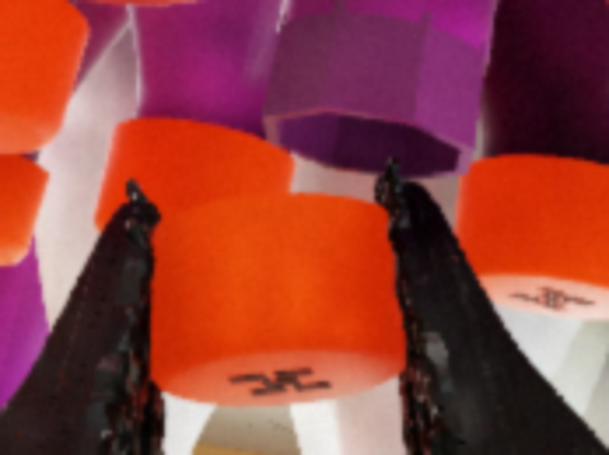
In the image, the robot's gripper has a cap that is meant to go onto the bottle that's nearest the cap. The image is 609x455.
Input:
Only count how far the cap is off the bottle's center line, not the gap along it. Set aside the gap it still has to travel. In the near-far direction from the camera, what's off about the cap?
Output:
It's too far from the camera.
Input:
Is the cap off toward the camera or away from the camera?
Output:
away from the camera
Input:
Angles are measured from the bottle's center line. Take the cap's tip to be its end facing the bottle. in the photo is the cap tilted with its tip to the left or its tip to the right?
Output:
left
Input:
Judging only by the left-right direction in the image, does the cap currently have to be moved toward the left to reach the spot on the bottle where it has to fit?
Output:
No
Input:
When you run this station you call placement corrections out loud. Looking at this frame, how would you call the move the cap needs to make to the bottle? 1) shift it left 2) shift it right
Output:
2
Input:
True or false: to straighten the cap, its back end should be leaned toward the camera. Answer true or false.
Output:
false
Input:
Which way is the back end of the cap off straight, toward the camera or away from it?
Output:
Toward the camera, by 6°.
